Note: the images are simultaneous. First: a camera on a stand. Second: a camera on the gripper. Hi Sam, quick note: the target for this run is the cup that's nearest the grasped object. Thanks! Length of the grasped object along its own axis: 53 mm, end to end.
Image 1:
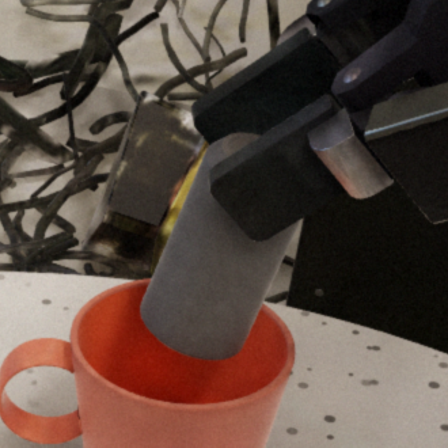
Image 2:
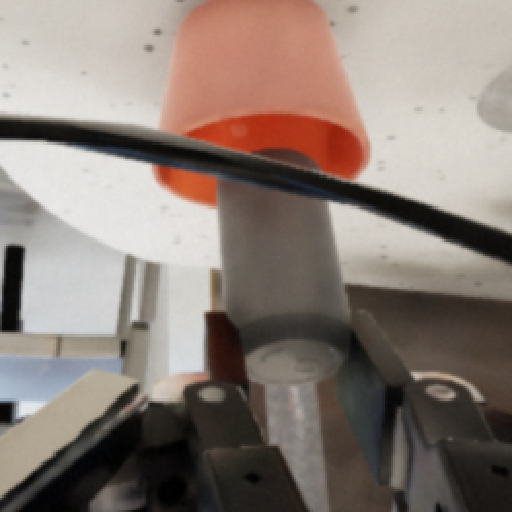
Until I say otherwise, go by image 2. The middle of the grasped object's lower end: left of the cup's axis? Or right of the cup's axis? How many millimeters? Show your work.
Leading end at (268, 180), cup at (259, 167)
Gap along the axis ≈ 4.2 mm
Pushed straight in, it lands at (267, 165)
Its miss has a component of 8.2 px right
Scale that way ≈ 3.82 px/mm
Offset = 8.2 / 3.82 = 2.1 mm
Answer: 2.1 mm right
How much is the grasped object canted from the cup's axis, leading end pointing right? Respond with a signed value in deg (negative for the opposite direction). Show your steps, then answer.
Leading end at (268, 180)
50 mm back along its center line: (290, 350)
If it were straight, that would be at (281, 371)
The difference has a component of 9.7 px right
At about 4.44 px/mm, that's 9.7 / 4.44 = 2.2 mm
Its rear end leans asin(2.2 / 50) = 3° that way, so its leading end points left
Answer: -3
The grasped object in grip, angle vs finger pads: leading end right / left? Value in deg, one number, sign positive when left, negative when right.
0
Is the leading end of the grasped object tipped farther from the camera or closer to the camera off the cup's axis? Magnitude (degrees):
15 deg farther
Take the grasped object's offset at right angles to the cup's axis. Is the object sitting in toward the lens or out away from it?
in
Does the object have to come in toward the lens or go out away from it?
out
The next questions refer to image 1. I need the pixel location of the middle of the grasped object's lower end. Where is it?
(189, 330)
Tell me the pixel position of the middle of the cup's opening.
(182, 339)
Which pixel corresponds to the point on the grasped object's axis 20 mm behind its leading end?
(217, 267)
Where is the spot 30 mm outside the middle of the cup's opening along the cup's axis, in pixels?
(193, 240)
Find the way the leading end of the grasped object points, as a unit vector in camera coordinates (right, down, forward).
[-0.33, 0.81, 0.48]
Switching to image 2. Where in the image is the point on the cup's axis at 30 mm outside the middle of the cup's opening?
(266, 275)
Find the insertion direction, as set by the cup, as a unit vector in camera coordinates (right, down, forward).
[-0.01, -0.93, 0.37]
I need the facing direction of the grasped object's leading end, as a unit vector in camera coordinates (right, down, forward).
[-0.01, -0.80, 0.60]
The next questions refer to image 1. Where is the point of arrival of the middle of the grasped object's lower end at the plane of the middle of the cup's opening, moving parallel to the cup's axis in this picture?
(187, 344)
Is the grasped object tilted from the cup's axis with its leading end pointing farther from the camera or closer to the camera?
Closer
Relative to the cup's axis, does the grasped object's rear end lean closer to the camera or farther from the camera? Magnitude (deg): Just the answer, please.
2 deg farther
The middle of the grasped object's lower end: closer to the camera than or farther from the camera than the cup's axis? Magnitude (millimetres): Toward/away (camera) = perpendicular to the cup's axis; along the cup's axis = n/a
1.8 mm closer
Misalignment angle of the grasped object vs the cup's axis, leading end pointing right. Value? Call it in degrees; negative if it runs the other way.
-15
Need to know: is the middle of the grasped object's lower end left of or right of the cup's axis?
Right
